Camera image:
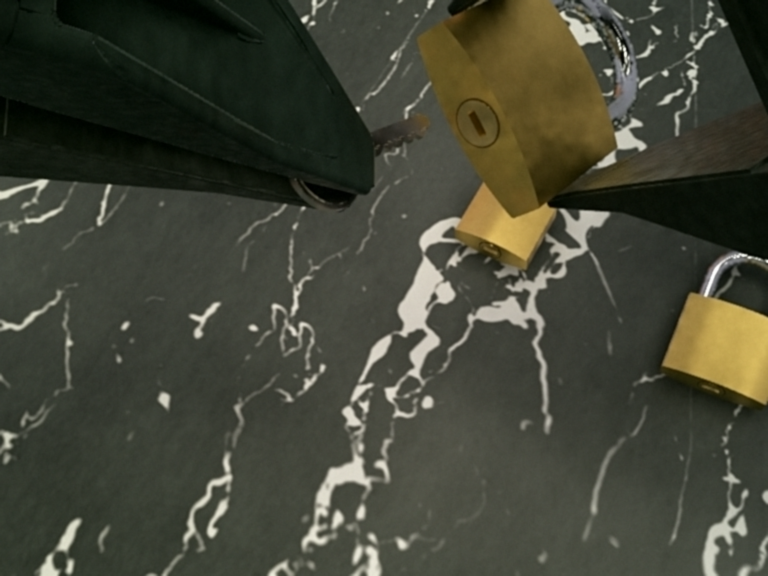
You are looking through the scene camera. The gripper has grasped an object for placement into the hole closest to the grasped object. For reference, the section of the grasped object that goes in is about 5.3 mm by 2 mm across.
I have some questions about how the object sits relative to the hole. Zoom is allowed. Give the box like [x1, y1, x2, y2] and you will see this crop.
[390, 40, 550, 200]
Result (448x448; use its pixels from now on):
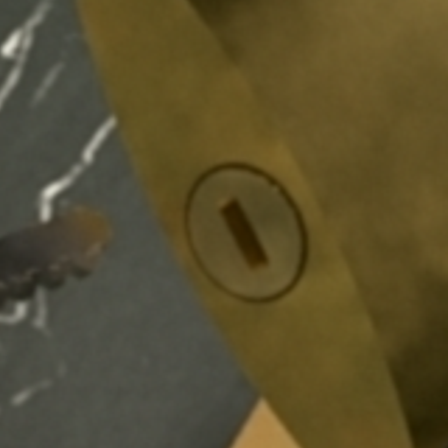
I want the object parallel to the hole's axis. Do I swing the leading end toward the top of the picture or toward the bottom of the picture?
Up
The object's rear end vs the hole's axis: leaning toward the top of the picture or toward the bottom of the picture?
Up
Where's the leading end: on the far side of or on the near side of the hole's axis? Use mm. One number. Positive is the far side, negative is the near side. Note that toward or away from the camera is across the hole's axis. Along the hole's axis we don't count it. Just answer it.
3
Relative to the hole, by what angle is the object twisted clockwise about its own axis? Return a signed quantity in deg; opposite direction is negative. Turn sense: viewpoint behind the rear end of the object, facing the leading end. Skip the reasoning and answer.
-2
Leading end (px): (101, 226)
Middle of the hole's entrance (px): (244, 234)
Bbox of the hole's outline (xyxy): [215, 194, 272, 273]
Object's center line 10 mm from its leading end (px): (19, 259)
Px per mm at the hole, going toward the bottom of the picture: 12.4
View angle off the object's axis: 43 deg
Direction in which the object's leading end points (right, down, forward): [0.66, -0.37, 0.65]
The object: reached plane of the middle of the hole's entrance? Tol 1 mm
No
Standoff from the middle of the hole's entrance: 11 mm
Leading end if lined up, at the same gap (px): (168, 282)
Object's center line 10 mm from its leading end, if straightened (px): (25, 271)
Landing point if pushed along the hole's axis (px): (179, 180)
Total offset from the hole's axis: 7 mm
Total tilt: 6 deg
